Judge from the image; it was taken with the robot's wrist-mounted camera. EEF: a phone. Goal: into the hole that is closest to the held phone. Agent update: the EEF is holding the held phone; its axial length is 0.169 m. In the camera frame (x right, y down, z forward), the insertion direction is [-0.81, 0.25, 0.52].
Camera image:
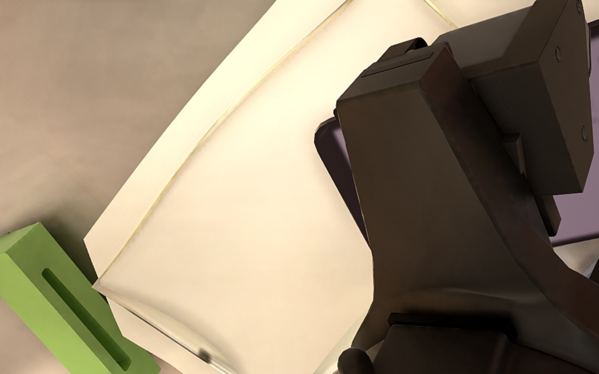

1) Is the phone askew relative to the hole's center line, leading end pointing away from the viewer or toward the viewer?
toward

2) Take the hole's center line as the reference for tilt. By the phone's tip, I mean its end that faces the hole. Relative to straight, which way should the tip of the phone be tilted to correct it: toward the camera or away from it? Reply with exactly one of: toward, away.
away

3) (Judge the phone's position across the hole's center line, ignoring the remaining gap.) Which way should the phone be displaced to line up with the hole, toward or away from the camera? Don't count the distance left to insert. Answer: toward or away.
away

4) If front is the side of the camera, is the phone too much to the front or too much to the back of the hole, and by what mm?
Too much to the front, 3.8 mm.

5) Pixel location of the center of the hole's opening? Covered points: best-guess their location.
(89, 319)

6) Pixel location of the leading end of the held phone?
(350, 207)

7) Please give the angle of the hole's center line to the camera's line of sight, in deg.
36°

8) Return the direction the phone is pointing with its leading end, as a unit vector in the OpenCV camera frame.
[-0.84, 0.26, 0.47]

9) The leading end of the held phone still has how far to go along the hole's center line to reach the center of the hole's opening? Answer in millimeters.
175.7 mm

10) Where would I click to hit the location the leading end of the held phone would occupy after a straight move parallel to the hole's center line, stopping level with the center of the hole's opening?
(75, 281)
